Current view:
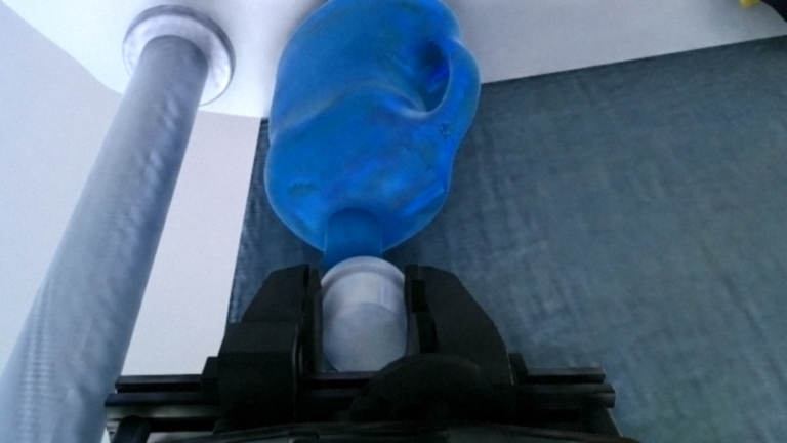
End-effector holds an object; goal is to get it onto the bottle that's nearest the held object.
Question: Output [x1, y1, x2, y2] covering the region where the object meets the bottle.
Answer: [220, 173, 490, 443]
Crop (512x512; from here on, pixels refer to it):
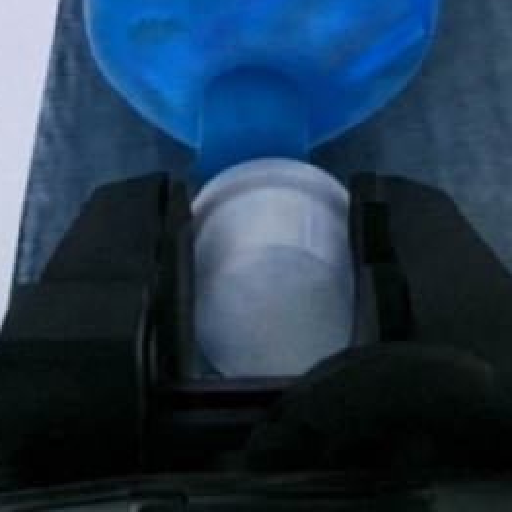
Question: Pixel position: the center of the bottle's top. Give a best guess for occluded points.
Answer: x=251, y=165
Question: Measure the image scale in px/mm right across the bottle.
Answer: 7.2
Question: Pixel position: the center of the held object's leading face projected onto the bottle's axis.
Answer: x=250, y=206
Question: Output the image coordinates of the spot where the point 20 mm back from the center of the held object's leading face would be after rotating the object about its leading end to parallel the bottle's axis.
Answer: x=272, y=360
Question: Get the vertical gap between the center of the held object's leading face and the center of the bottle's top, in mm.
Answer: 7.7 mm
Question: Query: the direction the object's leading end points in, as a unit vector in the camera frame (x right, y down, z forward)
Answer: [-0.03, -0.30, 0.95]
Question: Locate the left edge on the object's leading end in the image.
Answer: x=181, y=240
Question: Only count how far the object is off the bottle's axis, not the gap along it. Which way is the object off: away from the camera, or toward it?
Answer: away
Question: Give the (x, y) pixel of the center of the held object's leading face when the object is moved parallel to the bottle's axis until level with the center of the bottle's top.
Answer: x=274, y=201
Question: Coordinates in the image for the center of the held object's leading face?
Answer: x=274, y=242
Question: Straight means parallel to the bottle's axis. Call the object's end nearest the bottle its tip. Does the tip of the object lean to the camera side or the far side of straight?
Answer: It leans to the far side, by 25°.
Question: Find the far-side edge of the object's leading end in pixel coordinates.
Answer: x=271, y=325
